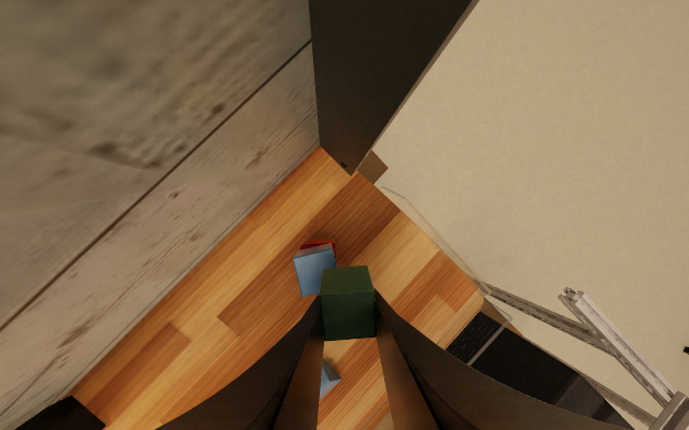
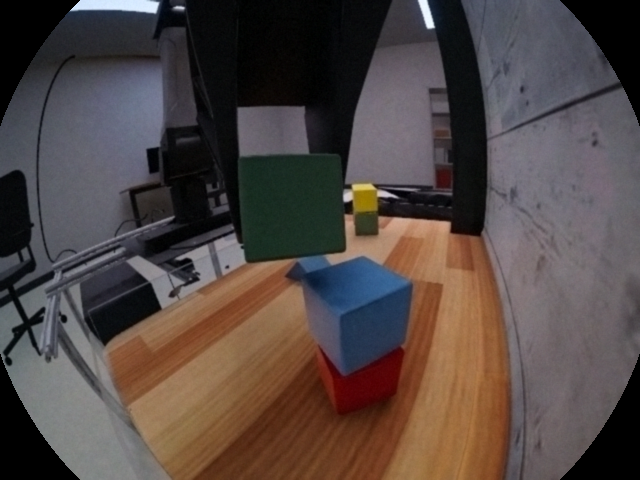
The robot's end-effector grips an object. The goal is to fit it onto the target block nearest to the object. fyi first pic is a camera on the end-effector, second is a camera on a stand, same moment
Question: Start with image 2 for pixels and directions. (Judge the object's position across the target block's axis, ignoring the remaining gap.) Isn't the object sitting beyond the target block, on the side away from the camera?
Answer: Yes

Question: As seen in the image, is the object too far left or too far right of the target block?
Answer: Too far left

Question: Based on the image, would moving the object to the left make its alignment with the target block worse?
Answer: Yes

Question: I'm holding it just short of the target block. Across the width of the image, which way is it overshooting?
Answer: To the left.

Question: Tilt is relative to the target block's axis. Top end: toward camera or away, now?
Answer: away
